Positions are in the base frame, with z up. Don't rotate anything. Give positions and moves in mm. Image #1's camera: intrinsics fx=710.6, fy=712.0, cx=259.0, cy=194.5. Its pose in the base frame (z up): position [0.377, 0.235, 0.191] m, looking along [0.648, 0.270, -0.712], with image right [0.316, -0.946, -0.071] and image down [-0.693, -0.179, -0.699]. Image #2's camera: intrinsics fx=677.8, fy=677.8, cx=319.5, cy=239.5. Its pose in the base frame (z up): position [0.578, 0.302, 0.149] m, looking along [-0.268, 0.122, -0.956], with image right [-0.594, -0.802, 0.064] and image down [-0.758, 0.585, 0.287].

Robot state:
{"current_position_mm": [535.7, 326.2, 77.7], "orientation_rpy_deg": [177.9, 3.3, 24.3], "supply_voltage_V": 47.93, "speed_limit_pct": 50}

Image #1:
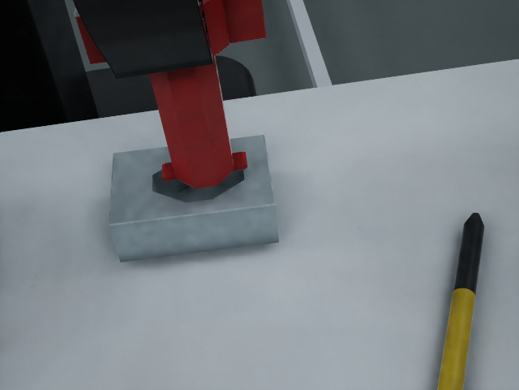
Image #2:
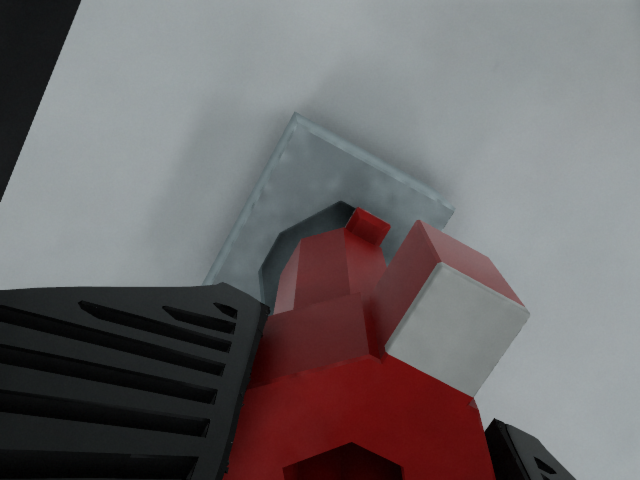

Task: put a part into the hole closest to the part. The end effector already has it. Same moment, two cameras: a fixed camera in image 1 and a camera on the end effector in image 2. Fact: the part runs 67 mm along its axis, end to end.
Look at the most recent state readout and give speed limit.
50%
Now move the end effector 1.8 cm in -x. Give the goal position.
[517.7, 326.2, 77.7]
